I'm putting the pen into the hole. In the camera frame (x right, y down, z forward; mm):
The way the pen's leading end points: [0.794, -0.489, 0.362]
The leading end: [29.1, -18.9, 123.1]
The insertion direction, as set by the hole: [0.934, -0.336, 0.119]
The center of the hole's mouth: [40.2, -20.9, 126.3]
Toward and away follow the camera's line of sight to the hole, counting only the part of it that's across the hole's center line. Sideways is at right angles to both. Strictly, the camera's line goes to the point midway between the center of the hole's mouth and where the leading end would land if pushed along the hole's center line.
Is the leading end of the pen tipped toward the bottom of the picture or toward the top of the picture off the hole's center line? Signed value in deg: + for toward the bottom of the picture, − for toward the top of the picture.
-10.2
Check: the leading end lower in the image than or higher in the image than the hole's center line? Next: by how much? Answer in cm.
0.2 cm higher
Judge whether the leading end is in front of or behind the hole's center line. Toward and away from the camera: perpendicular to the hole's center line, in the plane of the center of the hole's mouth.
in front
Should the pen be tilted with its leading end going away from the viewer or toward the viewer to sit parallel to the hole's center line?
toward
